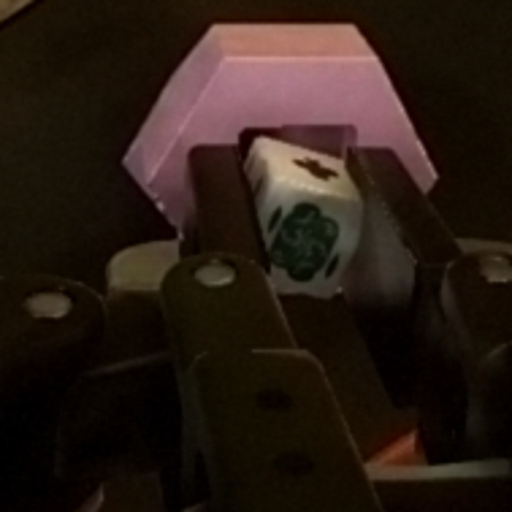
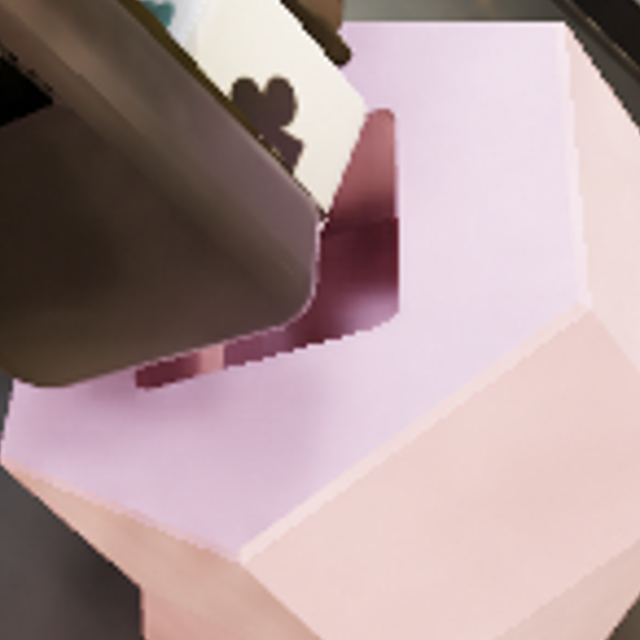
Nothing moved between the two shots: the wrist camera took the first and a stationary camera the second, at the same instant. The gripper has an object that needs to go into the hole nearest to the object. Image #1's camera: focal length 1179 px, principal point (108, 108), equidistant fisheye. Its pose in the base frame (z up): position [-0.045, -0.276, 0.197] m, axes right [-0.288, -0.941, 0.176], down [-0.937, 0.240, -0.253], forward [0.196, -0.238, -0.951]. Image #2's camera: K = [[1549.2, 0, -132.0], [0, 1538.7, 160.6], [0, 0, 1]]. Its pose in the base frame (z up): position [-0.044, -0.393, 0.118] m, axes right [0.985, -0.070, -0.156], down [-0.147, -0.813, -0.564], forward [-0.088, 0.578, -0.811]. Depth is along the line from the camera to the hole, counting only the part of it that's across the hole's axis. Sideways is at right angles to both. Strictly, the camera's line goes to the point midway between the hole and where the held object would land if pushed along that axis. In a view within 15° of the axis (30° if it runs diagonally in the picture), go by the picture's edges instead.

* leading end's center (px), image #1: (285, 193)
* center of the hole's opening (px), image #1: (295, 181)
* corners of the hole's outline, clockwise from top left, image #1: (237, 124), (358, 123), (349, 235), (233, 238)
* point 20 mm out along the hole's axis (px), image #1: (317, 240)
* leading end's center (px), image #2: (234, 213)
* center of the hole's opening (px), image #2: (264, 247)
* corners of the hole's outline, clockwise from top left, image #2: (158, 189), (402, 99), (398, 321), (125, 396)
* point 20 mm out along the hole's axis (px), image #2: (81, 43)
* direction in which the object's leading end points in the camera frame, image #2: [0.66, 0.62, 0.43]
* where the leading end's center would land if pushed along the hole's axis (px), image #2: (251, 232)
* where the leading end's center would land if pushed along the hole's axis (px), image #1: (283, 188)

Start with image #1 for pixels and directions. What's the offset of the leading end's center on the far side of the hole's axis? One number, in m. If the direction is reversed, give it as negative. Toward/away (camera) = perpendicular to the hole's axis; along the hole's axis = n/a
+0.0003

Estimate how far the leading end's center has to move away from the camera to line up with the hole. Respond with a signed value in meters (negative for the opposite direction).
-0.0003

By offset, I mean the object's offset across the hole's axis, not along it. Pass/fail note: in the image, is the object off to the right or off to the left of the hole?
Off to the left

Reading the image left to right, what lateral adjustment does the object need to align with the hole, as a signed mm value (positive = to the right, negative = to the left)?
+2.0 mm

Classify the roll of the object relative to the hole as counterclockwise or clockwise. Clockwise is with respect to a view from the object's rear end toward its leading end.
clockwise

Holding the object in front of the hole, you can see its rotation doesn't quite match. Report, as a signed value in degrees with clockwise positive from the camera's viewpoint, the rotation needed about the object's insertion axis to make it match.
-19 degrees

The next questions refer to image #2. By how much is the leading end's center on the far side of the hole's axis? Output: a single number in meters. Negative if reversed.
+0.0021
